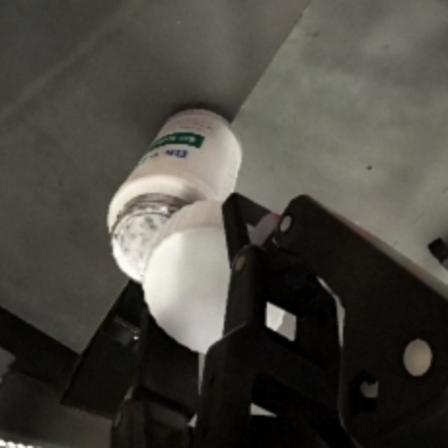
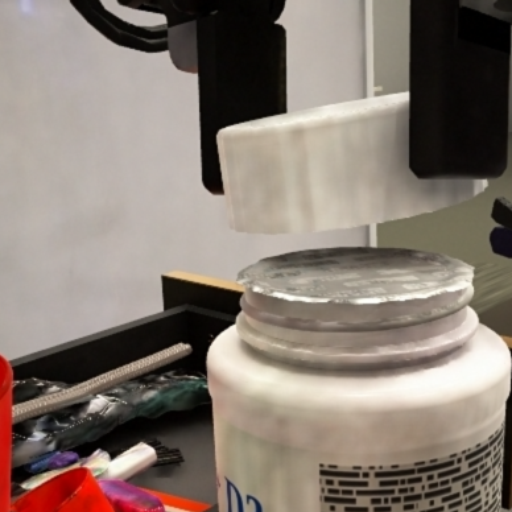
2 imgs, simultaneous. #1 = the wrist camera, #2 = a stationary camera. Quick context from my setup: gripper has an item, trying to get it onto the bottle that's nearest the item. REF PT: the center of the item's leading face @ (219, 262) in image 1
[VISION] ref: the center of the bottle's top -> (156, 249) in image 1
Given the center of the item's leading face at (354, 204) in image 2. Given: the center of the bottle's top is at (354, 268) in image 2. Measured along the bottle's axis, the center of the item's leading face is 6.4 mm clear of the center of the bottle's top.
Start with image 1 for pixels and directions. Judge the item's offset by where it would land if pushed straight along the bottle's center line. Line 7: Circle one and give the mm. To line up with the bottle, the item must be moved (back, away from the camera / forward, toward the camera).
Back, away from the camera, 10.1 mm
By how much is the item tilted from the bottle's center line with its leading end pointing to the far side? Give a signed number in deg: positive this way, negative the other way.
7
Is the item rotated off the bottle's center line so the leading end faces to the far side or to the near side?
Far side
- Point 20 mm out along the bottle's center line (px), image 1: (141, 283)
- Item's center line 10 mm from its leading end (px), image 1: (216, 277)
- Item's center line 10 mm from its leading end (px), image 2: (347, 155)
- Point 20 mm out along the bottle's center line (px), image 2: (352, 151)
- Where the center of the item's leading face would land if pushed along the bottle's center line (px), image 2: (354, 235)
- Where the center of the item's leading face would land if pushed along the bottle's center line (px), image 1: (222, 251)
